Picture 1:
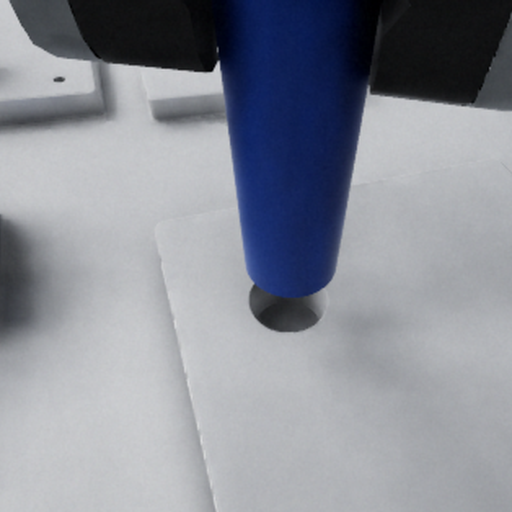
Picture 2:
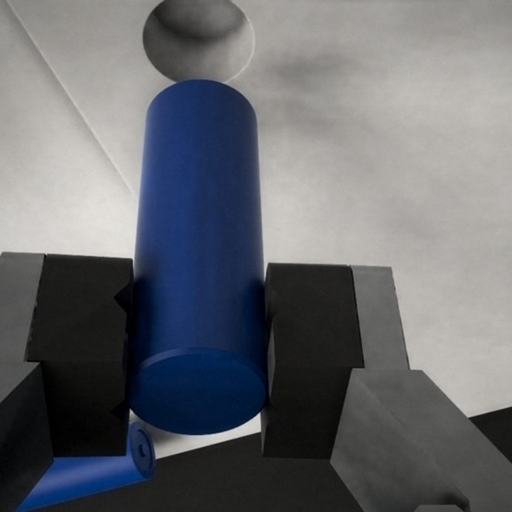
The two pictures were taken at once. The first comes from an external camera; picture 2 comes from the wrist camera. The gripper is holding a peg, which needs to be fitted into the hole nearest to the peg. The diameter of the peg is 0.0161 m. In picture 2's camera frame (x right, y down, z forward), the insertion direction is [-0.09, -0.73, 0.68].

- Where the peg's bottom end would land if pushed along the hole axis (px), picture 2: (201, 59)
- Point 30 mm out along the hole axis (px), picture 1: (292, 187)
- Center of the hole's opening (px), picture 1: (288, 298)
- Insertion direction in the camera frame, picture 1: [-0.11, 0.58, 0.81]
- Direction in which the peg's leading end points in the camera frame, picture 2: [-0.08, -0.73, 0.68]

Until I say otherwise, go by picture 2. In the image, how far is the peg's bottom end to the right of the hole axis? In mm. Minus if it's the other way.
0.4

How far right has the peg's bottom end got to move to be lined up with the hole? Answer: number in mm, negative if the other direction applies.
-0.4

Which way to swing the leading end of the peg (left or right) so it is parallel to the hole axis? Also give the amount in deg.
0°
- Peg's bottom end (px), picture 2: (201, 123)
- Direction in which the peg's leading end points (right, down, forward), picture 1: [-0.10, 0.58, 0.81]
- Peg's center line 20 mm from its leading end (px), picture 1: (293, 167)
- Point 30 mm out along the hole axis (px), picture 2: (198, 168)

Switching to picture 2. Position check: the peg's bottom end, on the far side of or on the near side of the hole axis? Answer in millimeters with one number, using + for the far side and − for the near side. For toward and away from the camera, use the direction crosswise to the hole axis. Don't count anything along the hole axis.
3.3
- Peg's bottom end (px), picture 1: (291, 262)
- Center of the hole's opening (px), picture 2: (199, 41)
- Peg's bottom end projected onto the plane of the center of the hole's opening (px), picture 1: (289, 311)
